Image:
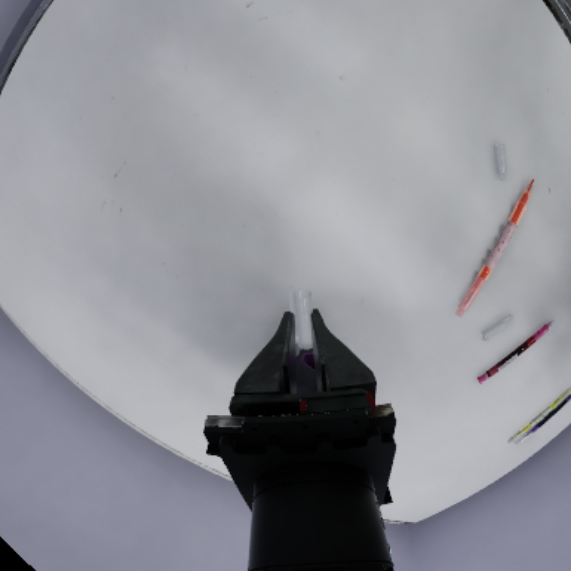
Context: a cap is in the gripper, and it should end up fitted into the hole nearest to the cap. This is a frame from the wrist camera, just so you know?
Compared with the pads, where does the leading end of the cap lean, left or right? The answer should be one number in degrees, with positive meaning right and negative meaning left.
-0.4

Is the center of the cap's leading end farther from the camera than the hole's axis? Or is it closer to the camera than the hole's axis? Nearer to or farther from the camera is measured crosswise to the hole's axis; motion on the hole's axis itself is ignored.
Farther

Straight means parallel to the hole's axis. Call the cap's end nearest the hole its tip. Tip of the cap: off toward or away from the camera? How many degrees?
Toward, 15.3°
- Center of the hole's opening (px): [315, 360]
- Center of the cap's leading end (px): [304, 343]
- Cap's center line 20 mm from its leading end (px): [302, 319]
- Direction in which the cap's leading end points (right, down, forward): [0.06, 0.95, 0.31]
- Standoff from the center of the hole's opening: 18.6 mm
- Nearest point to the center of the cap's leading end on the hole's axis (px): [315, 345]
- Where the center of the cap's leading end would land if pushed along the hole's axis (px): [305, 359]
